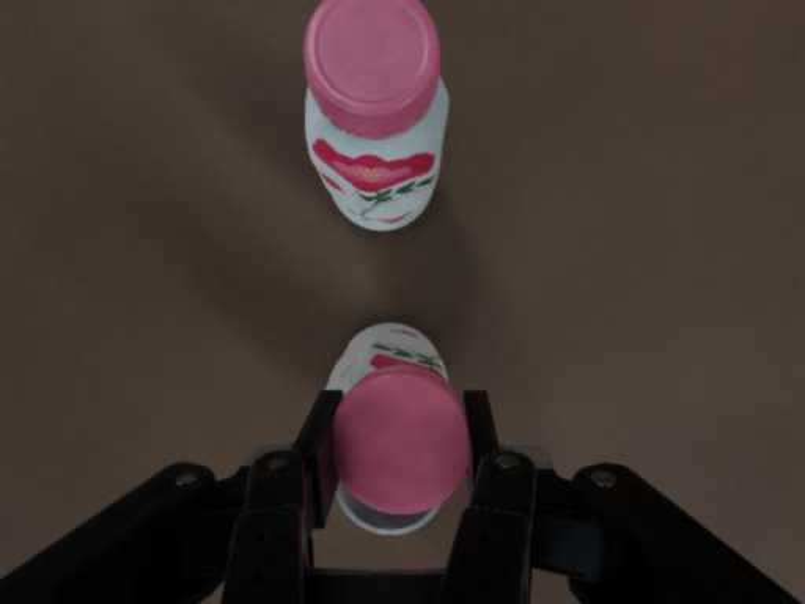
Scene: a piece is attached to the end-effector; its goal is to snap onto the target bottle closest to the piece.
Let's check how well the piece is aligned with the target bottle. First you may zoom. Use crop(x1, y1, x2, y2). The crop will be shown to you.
crop(240, 240, 570, 570)
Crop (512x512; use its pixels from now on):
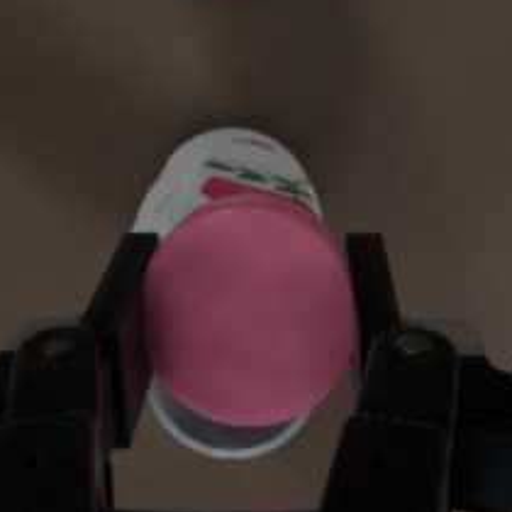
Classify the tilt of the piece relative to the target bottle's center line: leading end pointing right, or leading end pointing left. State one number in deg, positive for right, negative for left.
5
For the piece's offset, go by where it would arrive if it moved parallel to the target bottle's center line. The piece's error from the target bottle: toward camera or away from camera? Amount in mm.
Toward camera, 14.6 mm.
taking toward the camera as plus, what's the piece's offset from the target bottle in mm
+14.6 mm
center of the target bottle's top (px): [233, 372]
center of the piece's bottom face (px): [251, 299]
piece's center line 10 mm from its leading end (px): [247, 313]
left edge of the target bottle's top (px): [143, 376]
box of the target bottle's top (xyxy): [144, 282, 323, 460]
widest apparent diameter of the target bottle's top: 180 px
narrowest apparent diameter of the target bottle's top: 176 px
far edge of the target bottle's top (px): [237, 461]
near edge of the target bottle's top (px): [229, 282]
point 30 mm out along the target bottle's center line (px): [233, 441]
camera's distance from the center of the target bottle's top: 17.0 cm
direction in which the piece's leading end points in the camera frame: [0.06, -0.01, 1.00]
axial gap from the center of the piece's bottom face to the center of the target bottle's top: 2.4 mm
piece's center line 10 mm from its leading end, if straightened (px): [252, 315]
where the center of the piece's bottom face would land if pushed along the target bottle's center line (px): [251, 295]
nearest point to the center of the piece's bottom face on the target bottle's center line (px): [233, 376]
